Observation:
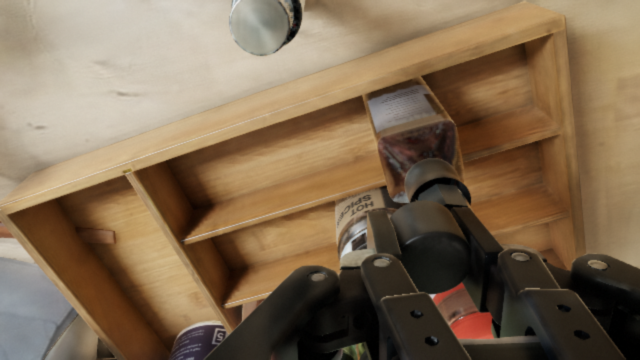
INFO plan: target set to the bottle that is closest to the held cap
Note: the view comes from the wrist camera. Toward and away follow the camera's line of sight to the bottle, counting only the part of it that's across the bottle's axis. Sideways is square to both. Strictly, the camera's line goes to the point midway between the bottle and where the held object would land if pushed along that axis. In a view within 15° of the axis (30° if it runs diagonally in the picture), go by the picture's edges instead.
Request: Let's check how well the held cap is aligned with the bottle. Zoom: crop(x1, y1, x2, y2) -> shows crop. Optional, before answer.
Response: crop(300, 90, 520, 310)
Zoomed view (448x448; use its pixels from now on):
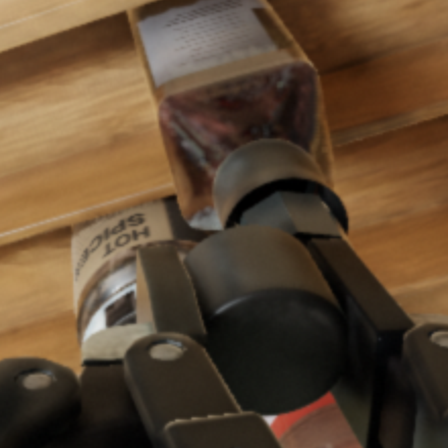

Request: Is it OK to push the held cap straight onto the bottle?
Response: Not yet. Move the held cap 10.9 mm right and 9.0 mm to the far side. Then guide it straight on.

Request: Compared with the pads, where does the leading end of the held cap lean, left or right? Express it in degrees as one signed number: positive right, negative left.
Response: -0.4
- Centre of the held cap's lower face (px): [244, 284]
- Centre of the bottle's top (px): [305, 278]
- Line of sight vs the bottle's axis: 37.9°
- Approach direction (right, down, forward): [-0.01, -0.48, 0.88]
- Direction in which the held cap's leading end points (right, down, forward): [-0.02, -0.49, 0.87]
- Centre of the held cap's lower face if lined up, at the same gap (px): [316, 301]
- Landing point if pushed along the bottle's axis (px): [236, 262]
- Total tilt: 0.9°
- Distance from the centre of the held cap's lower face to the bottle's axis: 14.1 mm
